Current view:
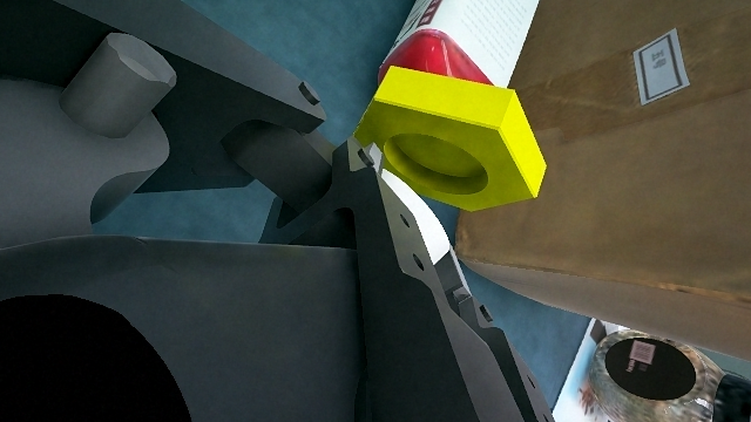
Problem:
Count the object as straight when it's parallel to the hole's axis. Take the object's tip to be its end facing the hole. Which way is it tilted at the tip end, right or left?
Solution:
right

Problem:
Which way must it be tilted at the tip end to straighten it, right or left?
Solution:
left

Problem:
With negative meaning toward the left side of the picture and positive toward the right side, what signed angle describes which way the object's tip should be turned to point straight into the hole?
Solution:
-23°

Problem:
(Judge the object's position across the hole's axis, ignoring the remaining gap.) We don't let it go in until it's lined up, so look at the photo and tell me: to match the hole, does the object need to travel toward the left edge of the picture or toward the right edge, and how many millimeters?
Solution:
Toward the right edge, 3 mm
